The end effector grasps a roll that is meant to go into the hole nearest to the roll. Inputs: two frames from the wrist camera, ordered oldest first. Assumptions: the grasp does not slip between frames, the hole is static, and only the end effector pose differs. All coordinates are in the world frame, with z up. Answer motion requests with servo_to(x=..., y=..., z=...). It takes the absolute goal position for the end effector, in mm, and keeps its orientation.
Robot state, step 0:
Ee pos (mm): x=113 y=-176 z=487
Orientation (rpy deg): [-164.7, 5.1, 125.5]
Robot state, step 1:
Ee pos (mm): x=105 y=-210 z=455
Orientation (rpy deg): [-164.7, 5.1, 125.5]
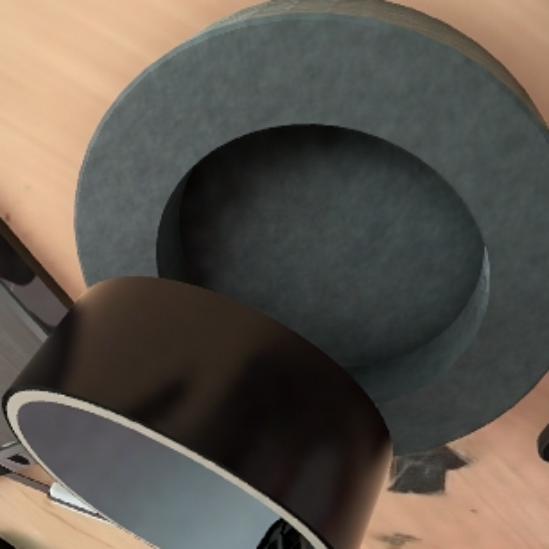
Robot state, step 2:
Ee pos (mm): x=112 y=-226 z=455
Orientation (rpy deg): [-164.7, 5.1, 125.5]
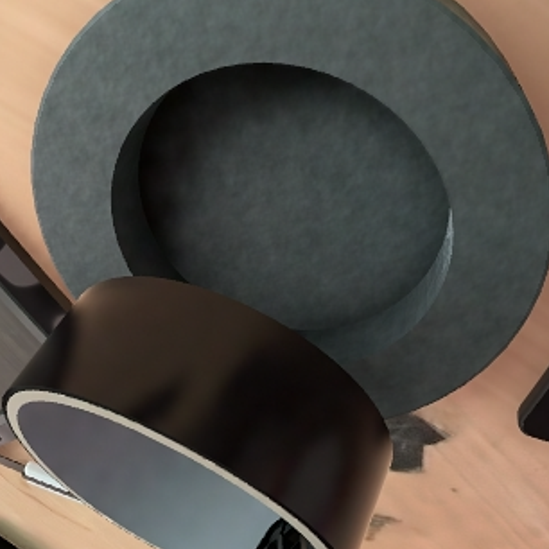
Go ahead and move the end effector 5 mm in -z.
servo_to(x=112, y=-226, z=450)
